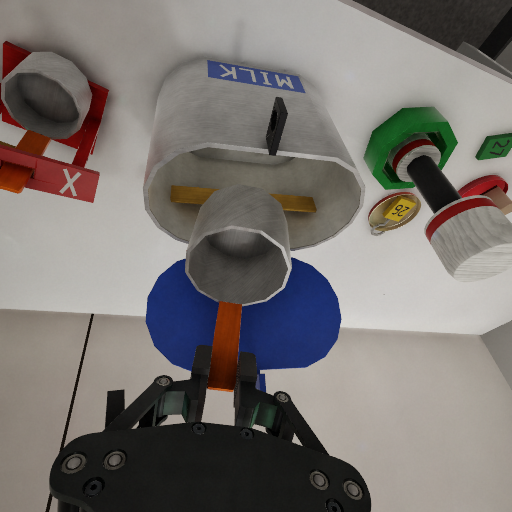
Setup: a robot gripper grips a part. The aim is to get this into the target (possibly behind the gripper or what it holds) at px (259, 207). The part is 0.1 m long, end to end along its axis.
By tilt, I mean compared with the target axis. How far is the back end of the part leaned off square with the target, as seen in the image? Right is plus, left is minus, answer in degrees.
-7°
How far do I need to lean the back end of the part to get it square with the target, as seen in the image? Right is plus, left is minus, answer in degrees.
7°
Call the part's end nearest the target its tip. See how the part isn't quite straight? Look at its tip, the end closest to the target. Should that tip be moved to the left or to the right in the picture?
Left
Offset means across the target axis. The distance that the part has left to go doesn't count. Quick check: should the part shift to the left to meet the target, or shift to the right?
It should shift to the right.
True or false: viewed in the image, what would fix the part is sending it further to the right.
True
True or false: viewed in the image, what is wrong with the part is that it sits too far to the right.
False
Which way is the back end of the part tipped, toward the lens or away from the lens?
Toward the lens
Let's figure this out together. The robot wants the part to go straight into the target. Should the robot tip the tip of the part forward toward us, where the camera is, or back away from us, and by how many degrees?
Forward toward us, 14 degrees.
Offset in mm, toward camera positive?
-3.3 mm
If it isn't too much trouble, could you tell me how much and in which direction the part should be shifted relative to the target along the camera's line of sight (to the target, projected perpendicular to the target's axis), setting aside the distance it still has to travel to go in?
3.3 mm toward the camera
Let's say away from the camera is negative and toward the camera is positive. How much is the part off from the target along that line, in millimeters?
-3.3 mm
